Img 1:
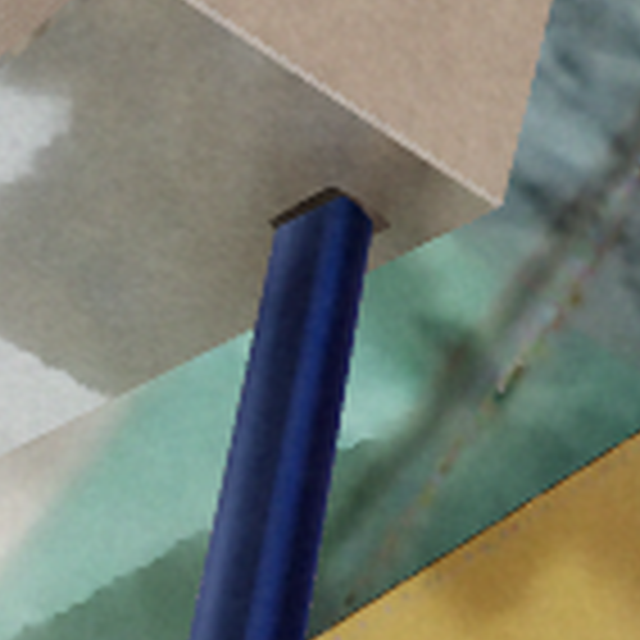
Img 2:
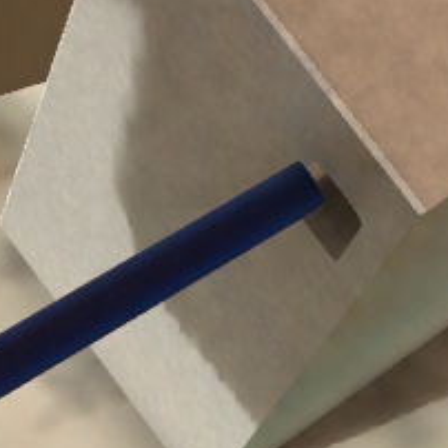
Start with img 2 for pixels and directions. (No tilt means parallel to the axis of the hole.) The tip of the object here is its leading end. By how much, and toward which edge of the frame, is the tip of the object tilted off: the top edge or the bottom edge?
3° toward the bottom edge
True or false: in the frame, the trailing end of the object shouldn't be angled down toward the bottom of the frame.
False
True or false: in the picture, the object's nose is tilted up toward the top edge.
False
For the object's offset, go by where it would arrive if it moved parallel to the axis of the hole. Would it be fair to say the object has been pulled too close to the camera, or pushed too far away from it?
pulled
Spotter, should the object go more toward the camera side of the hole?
No
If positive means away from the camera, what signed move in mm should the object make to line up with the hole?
+3 mm
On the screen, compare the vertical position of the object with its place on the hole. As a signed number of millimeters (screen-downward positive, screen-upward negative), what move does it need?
+3 mm
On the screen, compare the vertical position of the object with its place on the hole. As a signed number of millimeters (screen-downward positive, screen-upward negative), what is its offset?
-3 mm
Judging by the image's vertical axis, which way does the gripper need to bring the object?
Down
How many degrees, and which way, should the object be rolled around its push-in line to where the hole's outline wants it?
11° counterclockwise.
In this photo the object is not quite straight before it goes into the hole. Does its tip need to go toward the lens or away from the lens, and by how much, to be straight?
Toward the lens, 12°
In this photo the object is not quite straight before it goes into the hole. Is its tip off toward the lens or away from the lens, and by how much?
Away from the lens, 12°
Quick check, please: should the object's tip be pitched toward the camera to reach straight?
Yes
